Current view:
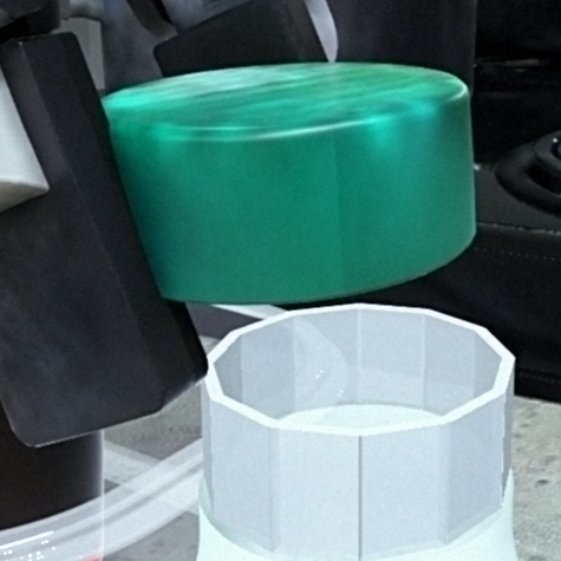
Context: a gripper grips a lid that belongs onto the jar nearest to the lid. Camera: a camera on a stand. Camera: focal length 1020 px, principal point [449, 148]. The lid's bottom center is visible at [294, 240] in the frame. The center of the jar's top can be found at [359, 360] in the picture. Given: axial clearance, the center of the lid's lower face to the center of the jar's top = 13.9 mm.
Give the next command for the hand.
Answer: Swing the lid's top 3.1° right, pivoting on its bottom. Move the lid 7.4 mm right and 2.5 mm to the near side. Then push it straight on.
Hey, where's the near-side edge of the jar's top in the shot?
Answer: [365, 435]
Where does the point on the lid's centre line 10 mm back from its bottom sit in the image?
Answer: [288, 155]
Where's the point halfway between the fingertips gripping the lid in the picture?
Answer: [242, 336]
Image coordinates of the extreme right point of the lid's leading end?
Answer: [474, 227]
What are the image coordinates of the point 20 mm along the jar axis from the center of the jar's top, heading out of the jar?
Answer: [359, 193]
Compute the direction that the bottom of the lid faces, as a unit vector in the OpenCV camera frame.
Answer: [0.03, 0.98, 0.22]
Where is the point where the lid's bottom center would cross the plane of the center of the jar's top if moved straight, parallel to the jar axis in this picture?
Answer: [295, 353]
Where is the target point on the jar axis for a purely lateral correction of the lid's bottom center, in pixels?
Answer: [359, 245]
